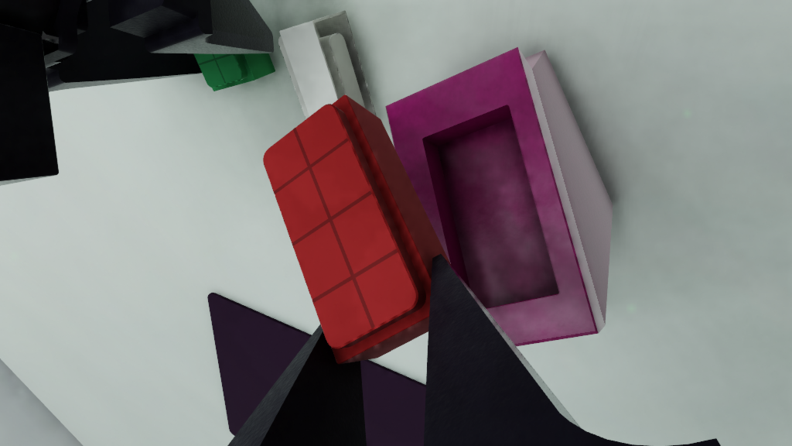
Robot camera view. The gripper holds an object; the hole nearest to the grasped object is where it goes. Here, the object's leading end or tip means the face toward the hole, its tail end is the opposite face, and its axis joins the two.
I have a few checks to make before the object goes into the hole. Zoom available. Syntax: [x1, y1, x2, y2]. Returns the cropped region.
[250, 10, 650, 410]
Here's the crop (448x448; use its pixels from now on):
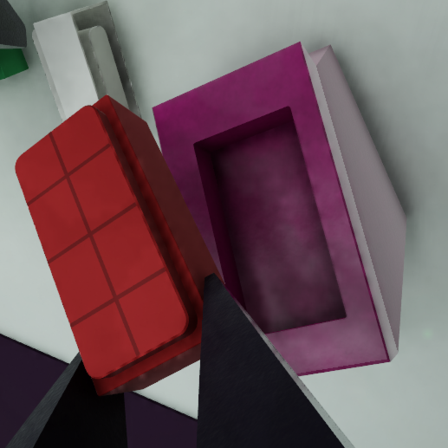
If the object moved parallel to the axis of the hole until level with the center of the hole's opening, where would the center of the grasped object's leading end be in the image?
(204, 256)
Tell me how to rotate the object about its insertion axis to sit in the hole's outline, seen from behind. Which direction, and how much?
Clockwise, 15 degrees
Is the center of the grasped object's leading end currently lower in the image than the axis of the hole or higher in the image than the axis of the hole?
Lower
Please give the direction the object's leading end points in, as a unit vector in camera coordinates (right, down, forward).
[0.46, 0.16, 0.87]
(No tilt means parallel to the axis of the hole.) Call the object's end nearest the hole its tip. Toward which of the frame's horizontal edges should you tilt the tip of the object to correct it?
Toward the top edge
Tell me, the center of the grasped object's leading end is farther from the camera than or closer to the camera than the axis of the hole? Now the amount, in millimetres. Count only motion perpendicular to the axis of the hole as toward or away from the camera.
17.1 mm farther
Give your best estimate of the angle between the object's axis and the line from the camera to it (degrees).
31
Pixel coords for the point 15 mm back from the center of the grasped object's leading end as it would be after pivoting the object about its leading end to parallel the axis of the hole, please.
(111, 245)
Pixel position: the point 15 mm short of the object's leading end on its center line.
(112, 240)
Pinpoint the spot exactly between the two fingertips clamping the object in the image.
(160, 319)
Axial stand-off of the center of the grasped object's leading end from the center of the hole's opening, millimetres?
38.7 mm
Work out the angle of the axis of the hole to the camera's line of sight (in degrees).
19
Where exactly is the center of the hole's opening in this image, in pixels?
(263, 223)
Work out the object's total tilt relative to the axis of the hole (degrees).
5
